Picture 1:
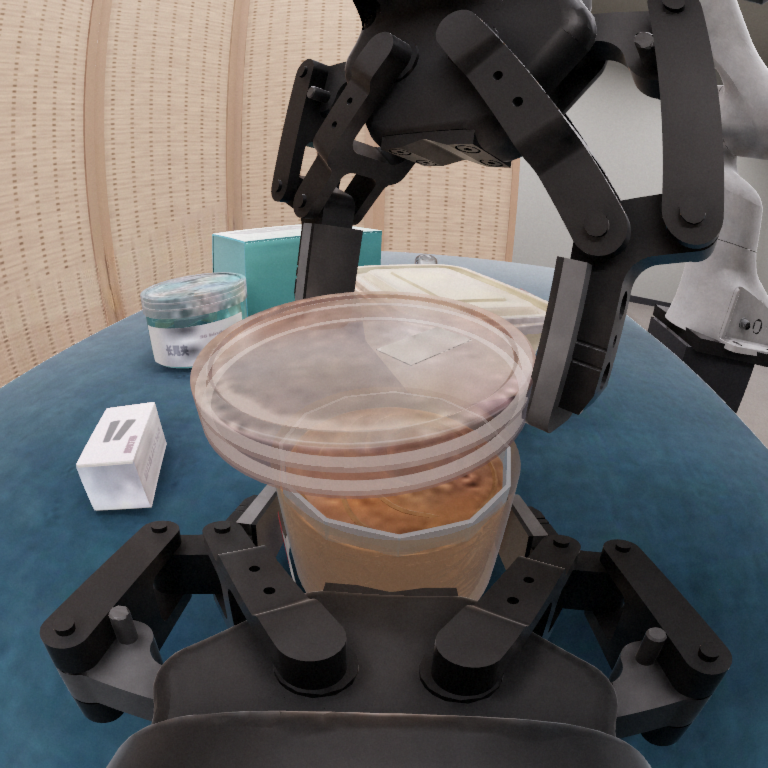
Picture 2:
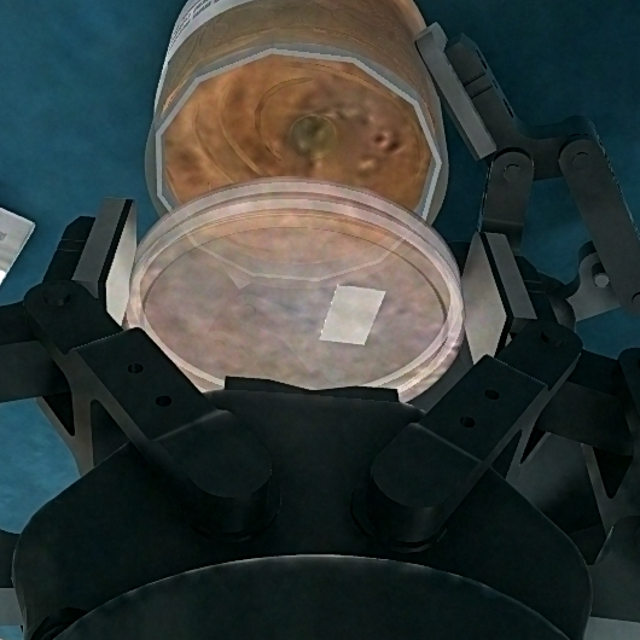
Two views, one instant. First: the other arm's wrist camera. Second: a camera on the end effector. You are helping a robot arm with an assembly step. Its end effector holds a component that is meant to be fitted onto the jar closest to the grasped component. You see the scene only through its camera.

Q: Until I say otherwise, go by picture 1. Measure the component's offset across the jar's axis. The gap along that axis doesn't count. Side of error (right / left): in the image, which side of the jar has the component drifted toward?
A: Left
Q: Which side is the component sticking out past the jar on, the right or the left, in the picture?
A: left
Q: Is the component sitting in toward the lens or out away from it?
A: in
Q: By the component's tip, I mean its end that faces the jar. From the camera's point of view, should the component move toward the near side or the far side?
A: Toward the far side.
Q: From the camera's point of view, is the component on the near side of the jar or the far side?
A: The near side.
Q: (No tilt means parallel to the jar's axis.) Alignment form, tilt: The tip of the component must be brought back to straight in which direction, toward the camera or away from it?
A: The tip must be brought back 3° toward the camera.
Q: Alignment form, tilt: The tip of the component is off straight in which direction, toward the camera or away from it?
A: The tip is off straight by 3° away from the camera.
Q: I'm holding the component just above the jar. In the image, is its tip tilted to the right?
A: Yes
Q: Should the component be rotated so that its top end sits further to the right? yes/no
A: yes
